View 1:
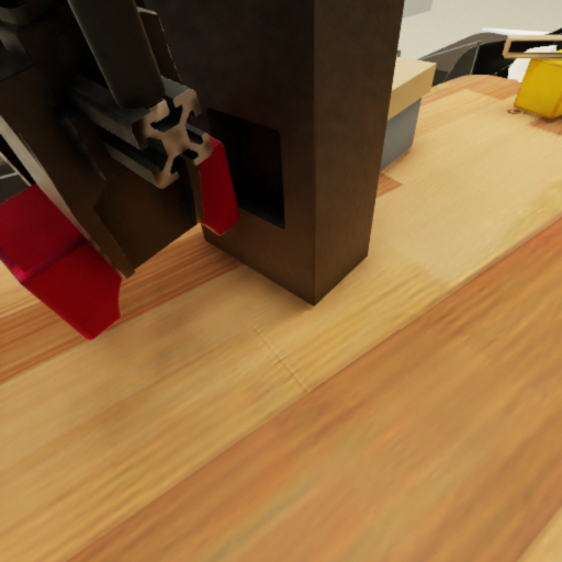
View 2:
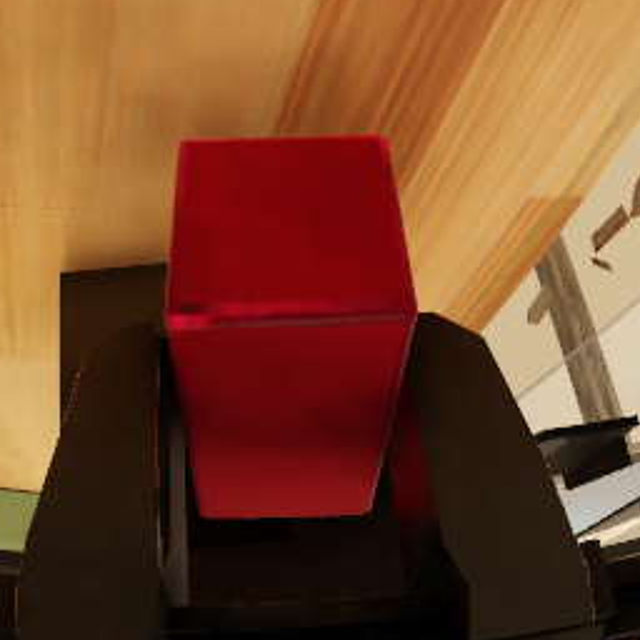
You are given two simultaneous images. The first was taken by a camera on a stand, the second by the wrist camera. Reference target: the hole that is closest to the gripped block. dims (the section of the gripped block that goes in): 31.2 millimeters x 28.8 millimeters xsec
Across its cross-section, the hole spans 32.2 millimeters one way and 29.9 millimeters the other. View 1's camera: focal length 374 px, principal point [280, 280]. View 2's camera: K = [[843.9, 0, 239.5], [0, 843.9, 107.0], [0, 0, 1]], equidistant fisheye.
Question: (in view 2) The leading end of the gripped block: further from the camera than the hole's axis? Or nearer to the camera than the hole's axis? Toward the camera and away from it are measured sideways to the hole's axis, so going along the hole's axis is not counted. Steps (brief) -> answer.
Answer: View 2: leading end at [282, 441], hole at [202, 464]
View 1: leading end at [204, 166], hole at [246, 170]
Let g be the gap along the axis, d the offset away from view 2's camera, and s the offset to the right in view 2
s ≈ 14.7 mm
In view 2 it looks 0.5 mm out along the axis: 0.3 g + 0.94 d - 0.15 s = 0.5
In view 1 it looks 11.4 mm out along the axis: 0.82 g + 0.34 d + 0.46 s = 11.4
Solving: g = 5.1 mm, d = 1.2 mm
Answer: Further
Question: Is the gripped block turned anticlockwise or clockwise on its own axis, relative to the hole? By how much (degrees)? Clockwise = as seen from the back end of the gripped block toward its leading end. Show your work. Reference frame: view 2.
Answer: Across its leading end, its midline runs from [201, 442] to [363, 438]
Matched to the hole, that would run from [201, 449] to [362, 430]
So it's rolled about 6° clockwise
Answer: Clockwise, 6°
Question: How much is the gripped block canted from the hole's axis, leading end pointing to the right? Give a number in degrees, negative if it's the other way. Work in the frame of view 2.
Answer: -1
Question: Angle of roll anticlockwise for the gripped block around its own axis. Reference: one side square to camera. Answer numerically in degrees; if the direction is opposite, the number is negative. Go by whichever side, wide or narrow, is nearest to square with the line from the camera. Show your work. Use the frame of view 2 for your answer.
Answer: Across its leading end, its midline runs from [201, 442] to [363, 438]
Square to the camera, that would run from [201, 438] to [363, 441]
So it's rolled about 3° anticlockwise
Answer: 3
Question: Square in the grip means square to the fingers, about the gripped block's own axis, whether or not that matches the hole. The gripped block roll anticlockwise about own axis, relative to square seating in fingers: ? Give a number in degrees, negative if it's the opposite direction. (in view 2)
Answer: -2
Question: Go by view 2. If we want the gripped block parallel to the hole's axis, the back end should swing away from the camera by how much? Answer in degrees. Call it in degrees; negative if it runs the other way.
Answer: -8
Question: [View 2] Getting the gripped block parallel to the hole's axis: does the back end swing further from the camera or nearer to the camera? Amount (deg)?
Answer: Nearer, 8°
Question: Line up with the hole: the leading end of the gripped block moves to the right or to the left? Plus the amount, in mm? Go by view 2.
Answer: Left, 14.7 mm
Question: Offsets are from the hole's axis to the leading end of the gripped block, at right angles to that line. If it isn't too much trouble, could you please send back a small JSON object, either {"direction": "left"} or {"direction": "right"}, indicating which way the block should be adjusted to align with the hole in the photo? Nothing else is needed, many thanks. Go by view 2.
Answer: {"direction": "left"}
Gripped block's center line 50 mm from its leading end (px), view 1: [67, 262]
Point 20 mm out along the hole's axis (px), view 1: [196, 199]
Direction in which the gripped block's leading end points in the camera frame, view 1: [0.67, -0.64, 0.38]
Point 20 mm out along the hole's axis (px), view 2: [193, 428]
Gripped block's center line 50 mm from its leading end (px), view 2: [286, 268]
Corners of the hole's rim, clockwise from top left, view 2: [118, 392], [273, 376], [296, 538], [126, 554]
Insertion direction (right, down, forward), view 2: [0.03, 0.66, 0.75]
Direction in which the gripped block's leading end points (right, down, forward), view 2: [0.03, 0.76, 0.65]
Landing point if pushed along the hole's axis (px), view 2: [282, 449]
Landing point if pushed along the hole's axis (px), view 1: [216, 160]
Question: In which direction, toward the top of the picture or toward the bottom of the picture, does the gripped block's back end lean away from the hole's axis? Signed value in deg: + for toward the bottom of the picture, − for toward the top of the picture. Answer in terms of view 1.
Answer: 6
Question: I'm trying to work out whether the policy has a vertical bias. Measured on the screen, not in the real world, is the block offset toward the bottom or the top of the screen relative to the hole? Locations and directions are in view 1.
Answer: Top
